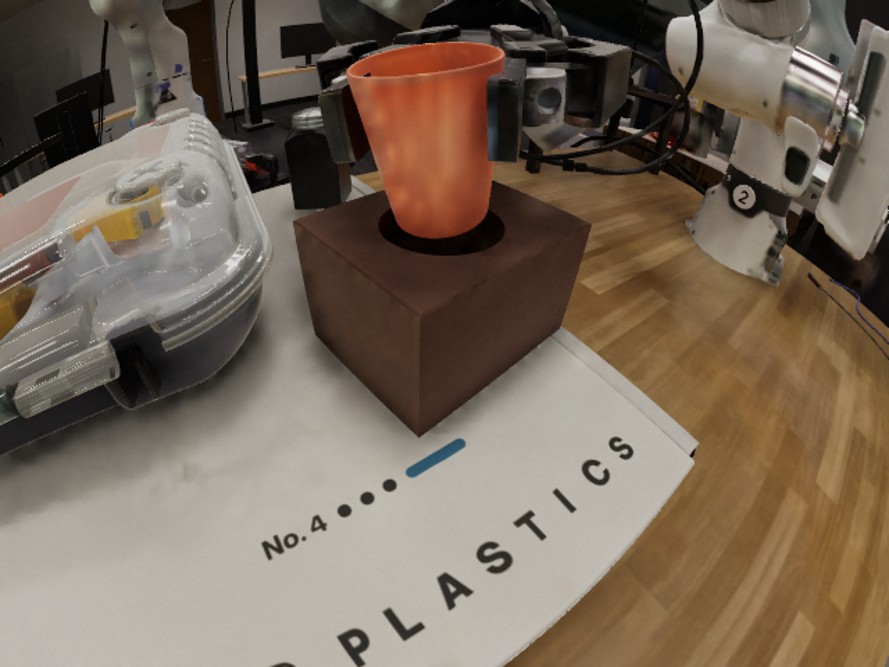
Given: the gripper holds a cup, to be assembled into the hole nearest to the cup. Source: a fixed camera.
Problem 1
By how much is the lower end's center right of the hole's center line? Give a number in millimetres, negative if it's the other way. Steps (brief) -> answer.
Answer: Lower end at (441, 212), hole at (442, 222)
Gap along the axis ≈ 3.5 mm
Pushed straight in, it lands at (441, 221)
Its miss has a component of 1.1 px left
Scale that way ≈ 3.02 px/mm
Offset = 1.1 / 3.02 = 0.4 mm
Final answer: -0.4
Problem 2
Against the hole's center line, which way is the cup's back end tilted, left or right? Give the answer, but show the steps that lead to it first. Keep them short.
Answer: Lower end at (441, 212)
50 mm back along its center line: (425, 63)
If it were straight, that would be at (450, 58)
The difference has a component of 23.9 px left
At about 3.75 px/mm, that's 23.9 / 3.75 = 6.4 mm
Its back end leans asin(6.4 / 50) = 7° that way, so its lower end points right
Final answer: Left
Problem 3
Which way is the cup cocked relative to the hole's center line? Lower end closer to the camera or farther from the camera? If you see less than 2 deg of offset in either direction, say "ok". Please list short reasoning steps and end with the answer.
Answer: If it were straight, the cup would be seen about 65° from end-on
It's seen about 54° from end-on
Its back end leans 65 - 54 = 11° closer to the camera, so its lower end points farther from the camera
Final answer: Farther
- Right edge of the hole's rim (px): (505, 227)
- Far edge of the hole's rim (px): (443, 198)
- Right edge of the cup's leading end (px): (488, 210)
